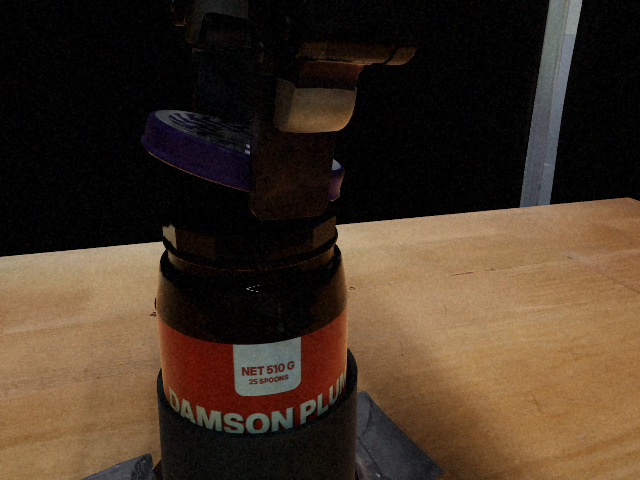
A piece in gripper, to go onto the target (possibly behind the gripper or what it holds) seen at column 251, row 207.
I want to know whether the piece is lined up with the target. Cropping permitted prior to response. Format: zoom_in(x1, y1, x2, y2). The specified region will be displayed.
zoom_in(90, 30, 470, 410)
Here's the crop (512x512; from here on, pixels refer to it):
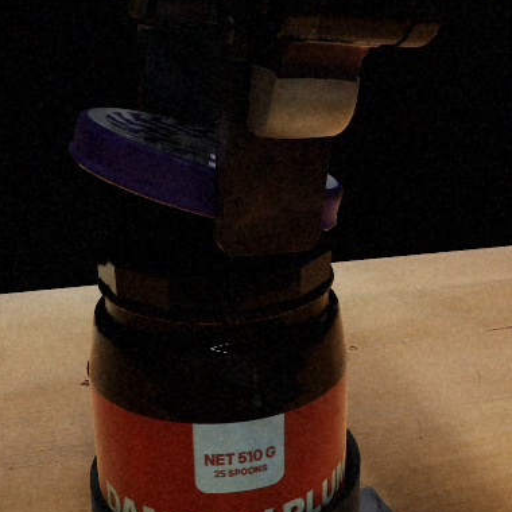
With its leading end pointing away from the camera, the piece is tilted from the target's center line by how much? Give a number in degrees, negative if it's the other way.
-2.0
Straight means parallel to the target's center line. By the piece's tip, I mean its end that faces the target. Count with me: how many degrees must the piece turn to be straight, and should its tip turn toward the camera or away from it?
2.0 degrees, away from the camera.
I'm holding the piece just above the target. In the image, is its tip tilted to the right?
No
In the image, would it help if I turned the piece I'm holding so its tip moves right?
Yes
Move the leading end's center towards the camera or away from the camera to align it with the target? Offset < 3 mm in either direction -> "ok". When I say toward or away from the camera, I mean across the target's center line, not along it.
ok
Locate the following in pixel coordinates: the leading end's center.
[207, 184]
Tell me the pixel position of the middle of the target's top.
[217, 238]
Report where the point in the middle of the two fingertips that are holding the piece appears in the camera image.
[215, 220]
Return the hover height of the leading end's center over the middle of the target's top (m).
0.015
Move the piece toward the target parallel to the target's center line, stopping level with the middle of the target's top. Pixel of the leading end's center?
[209, 240]
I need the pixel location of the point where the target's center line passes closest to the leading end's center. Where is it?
[215, 182]
